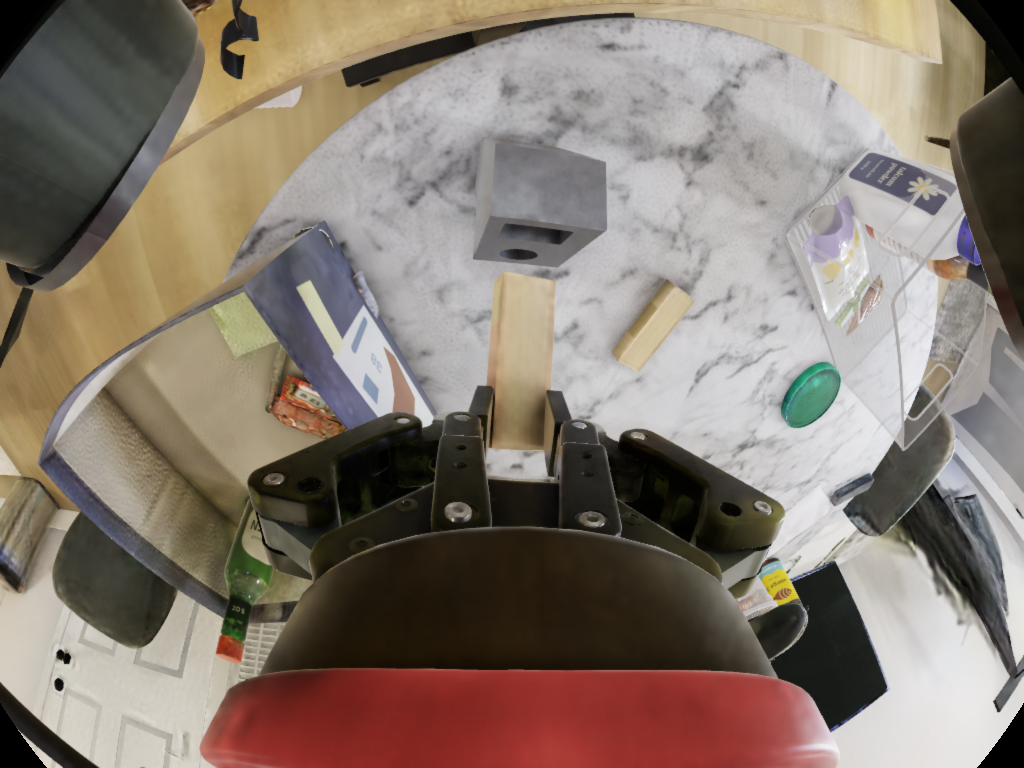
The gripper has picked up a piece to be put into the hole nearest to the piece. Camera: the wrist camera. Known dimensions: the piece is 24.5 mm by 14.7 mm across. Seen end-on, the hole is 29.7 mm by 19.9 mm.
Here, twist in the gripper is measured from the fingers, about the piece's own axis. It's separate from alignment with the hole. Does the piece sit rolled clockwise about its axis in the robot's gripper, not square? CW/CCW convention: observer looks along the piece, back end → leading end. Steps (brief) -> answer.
Across its leading end, its midline runs from (499, 275) to (550, 285)
Square in the fingers, that would run from (497, 278) to (552, 282)
So it's rolled about 18° clockwise
Answer: Yes

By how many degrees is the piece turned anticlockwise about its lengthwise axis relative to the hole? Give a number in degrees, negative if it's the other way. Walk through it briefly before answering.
Across its leading end, its midline runs from (499, 275) to (550, 285)
Matched to the hole, that would run from (498, 277) to (551, 284)
So it's rolled about 8° clockwise
Answer: -8

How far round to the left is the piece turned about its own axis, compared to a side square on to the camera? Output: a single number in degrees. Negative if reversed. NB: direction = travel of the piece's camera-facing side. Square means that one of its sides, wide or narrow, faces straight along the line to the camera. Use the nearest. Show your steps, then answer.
Across its leading end, its midline runs from (499, 275) to (550, 285)
Square to the camera, that would run from (497, 279) to (552, 282)
So it's rolled about 20° to the right
Answer: -20

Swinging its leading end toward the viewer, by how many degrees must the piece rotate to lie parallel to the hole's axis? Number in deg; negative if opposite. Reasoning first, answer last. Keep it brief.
If it were straight, the piece would be seen about 77° from end-on
It's seen about 70° from end-on
Its back end leans 77 - 70 = 7° toward the viewer, so its leading end points away from the viewer
Answer: 7

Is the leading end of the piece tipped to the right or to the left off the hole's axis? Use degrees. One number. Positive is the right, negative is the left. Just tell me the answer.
1

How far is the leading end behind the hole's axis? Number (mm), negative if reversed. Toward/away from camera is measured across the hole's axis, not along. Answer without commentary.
7.5
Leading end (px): (525, 280)
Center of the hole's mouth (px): (534, 234)
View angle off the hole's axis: 71°
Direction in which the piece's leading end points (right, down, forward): [0.07, -0.99, 0.10]
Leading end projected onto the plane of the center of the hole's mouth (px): (526, 239)
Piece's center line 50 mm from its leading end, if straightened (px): (519, 392)
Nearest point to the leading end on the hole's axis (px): (532, 277)
